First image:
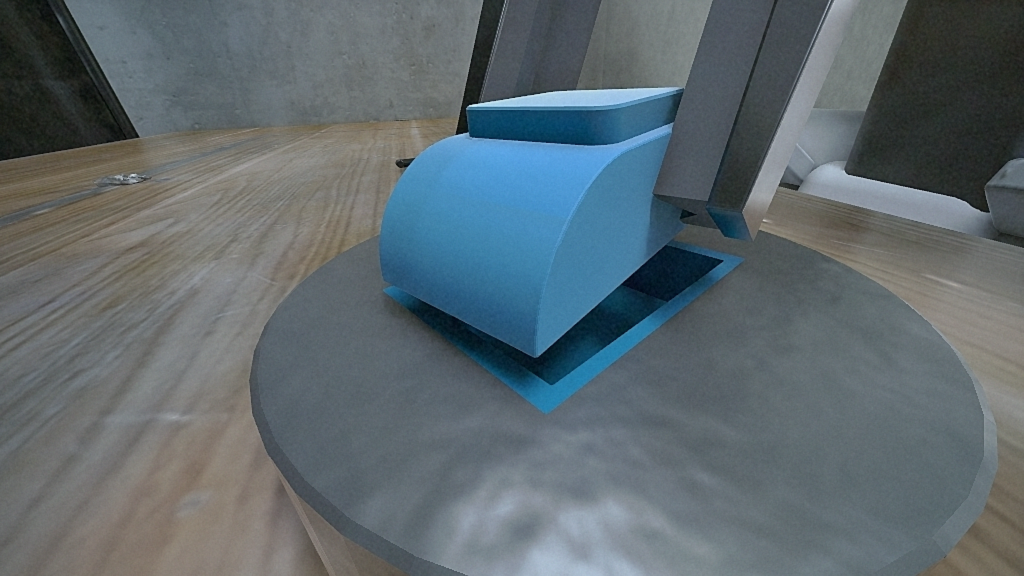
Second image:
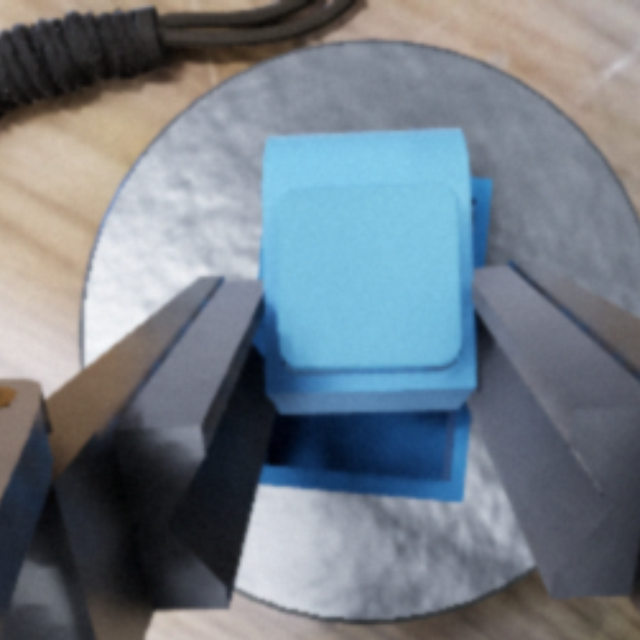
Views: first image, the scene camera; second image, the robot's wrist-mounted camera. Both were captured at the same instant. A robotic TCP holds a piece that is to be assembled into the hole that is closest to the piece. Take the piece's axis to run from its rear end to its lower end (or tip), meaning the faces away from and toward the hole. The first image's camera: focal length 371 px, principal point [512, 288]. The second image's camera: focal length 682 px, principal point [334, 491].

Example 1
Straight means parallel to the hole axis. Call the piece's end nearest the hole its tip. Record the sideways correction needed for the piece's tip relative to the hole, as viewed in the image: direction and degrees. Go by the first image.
Left, 2°
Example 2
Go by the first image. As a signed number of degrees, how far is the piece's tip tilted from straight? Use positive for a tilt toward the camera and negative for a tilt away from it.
-3°
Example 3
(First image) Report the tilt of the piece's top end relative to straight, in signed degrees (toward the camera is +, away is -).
+3°
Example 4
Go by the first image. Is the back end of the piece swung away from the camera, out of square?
No
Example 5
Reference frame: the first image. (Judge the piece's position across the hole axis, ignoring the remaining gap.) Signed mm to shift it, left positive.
-4.6 mm
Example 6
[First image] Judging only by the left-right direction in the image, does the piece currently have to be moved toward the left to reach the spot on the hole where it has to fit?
No
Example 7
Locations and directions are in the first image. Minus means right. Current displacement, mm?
4.6 mm
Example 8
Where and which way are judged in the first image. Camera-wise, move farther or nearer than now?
Farther
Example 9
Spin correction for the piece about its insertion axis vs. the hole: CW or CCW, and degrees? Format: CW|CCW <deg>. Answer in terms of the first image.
CW 6
